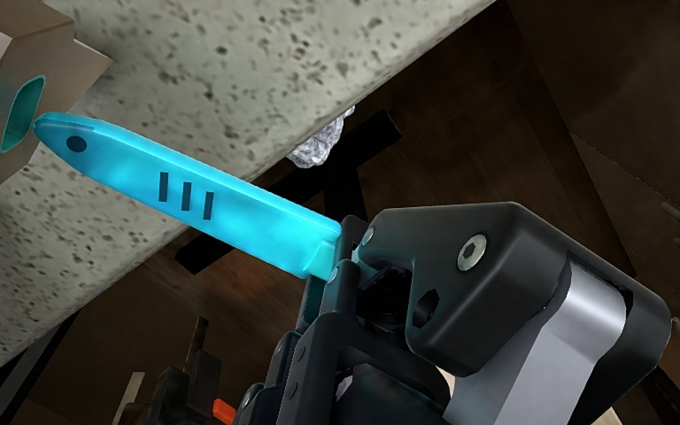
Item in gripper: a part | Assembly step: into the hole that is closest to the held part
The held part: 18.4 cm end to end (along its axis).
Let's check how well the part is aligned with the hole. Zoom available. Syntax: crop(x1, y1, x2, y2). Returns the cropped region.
crop(0, 0, 280, 280)
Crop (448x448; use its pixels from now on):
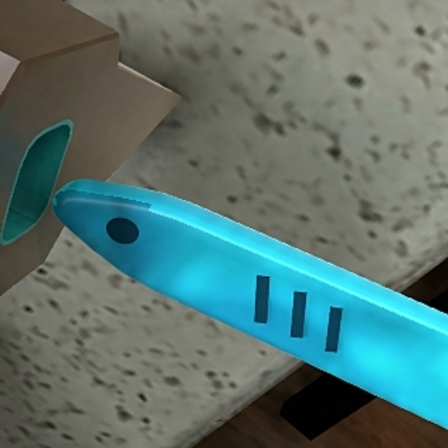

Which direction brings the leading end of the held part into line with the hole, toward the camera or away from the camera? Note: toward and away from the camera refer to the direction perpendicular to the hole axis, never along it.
Toward

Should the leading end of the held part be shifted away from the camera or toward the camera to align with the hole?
Toward

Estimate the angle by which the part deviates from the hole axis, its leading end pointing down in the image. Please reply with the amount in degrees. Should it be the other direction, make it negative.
1

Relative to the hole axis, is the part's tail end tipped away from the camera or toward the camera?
Away

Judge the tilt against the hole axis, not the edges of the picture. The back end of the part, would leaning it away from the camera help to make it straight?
No

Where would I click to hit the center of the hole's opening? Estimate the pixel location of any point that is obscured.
[36, 183]

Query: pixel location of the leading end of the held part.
[58, 193]

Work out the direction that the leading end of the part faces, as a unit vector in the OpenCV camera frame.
[-0.83, -0.43, -0.37]

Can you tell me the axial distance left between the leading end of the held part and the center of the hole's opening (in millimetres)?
2.8 mm

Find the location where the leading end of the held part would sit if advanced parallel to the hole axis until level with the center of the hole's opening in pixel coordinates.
[40, 184]

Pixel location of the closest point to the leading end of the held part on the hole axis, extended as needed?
[54, 191]

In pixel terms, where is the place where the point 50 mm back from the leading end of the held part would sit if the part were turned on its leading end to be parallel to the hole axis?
[332, 324]
